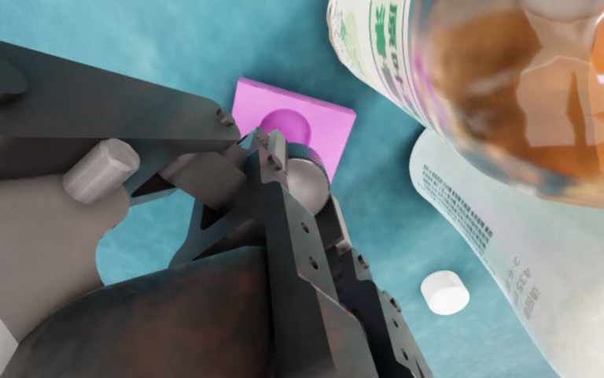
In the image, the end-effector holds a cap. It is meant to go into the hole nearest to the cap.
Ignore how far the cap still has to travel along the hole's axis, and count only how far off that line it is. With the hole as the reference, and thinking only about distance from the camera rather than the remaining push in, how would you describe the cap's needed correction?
Closer to the camera
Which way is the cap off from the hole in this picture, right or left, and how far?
Right, 3.6 mm
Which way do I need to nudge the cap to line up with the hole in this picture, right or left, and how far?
Left, 3.6 mm
